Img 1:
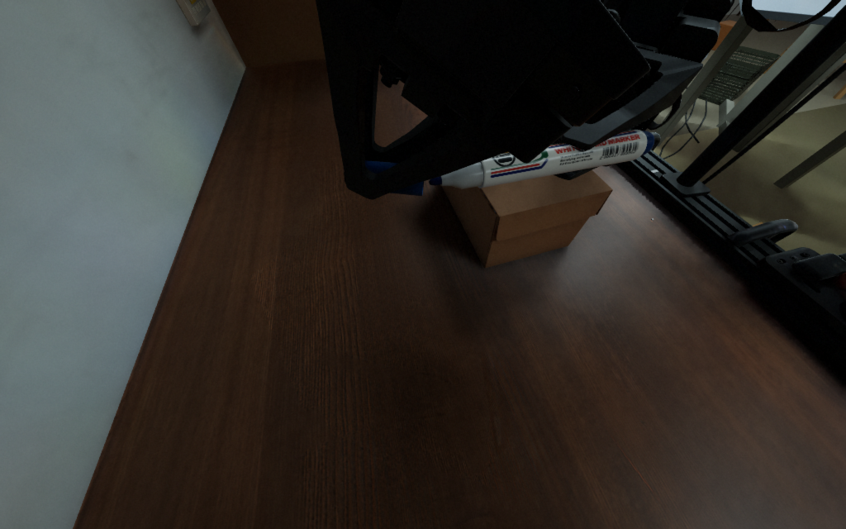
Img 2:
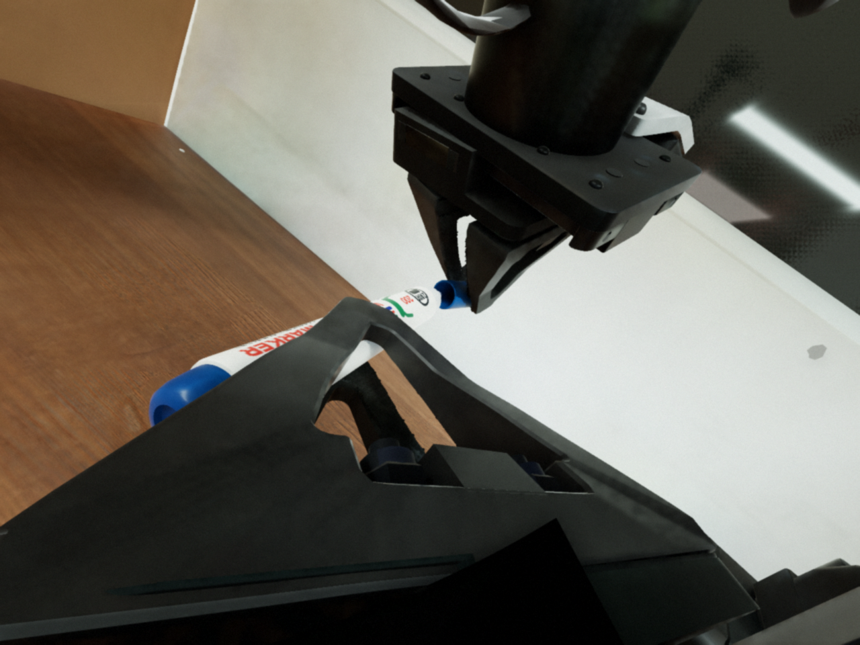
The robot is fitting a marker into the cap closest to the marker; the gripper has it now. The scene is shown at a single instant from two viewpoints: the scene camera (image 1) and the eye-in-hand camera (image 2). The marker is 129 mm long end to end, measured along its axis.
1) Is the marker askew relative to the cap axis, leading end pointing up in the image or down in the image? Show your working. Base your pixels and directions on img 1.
Leading end at x=428, y=182
50 mm back along its center line: x=517, y=166
If it were straight, that would be at x=524, y=191
The difference has a component of 25.3 px up in the image
At about 2.01 px/mm, that's 25.3 / 2.01 = 12.6 mm
Its rear end leans asin(12.6 / 50) = 15° that way, so its leading end points down in the image
Answer: Down

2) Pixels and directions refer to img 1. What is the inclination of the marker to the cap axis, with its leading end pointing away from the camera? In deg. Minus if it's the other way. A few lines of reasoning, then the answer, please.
If it were straight, the marker would be seen about 89° from end-on
It's seen about 101° from end-on
Its rear end leans 101 - 89 = 12° away from the camera, so its leading end points toward the camera
Answer: -12

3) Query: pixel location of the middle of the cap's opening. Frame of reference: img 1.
x=423, y=181

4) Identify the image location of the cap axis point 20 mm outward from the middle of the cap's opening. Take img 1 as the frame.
x=461, y=184

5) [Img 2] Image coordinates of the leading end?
x=439, y=294

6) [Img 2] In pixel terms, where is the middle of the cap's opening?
x=443, y=294

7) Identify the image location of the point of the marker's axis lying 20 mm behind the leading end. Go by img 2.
x=426, y=300

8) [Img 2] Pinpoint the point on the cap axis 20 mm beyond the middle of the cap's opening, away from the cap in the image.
x=419, y=294

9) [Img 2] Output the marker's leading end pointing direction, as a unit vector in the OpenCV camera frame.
[0.34, -0.23, 0.91]

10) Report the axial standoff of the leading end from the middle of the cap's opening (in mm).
2.9

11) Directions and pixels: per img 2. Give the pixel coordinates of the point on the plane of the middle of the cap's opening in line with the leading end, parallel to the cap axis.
x=442, y=294

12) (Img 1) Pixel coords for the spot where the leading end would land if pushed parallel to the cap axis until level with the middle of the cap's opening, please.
x=423, y=182

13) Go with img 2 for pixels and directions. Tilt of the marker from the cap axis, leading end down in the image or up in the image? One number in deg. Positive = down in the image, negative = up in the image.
-9

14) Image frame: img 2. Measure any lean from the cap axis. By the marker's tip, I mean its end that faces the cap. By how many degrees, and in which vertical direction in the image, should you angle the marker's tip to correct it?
9° down
